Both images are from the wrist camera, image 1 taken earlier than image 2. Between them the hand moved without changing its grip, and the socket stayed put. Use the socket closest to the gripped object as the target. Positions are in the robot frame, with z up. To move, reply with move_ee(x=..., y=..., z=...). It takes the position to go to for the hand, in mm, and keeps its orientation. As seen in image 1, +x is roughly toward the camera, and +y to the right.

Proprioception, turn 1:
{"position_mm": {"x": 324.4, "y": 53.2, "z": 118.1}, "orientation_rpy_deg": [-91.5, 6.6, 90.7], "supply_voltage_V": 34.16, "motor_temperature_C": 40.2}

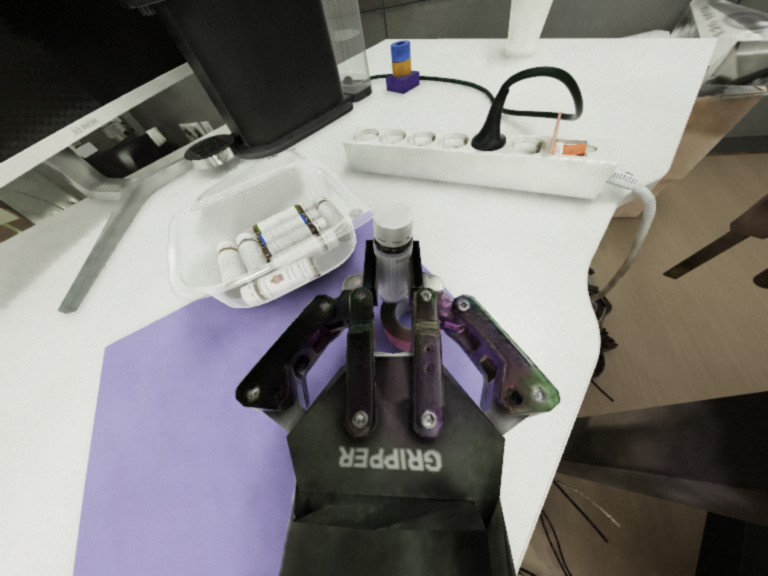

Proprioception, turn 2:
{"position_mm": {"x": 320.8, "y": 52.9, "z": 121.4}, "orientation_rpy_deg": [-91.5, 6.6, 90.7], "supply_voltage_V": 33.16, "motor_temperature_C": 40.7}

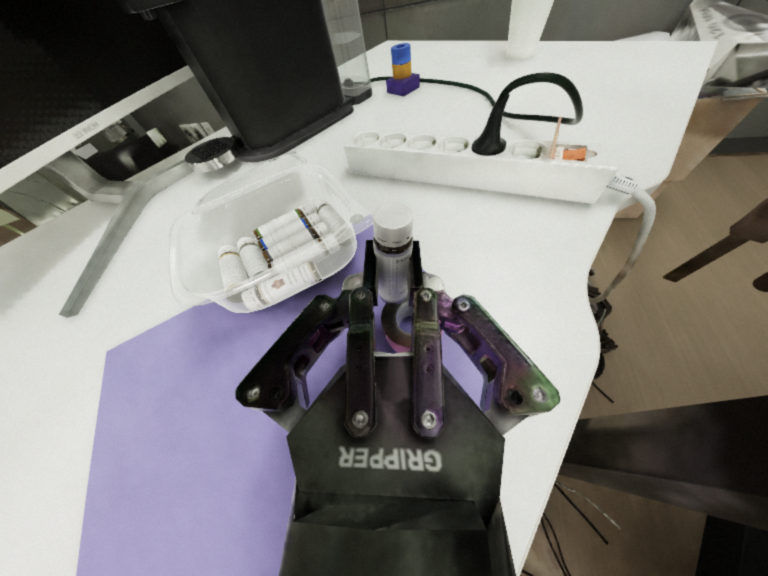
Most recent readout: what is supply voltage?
33.16 V
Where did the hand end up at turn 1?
{"x": 324.4, "y": 53.2, "z": 118.1}
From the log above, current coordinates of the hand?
{"x": 320.8, "y": 52.9, "z": 121.4}
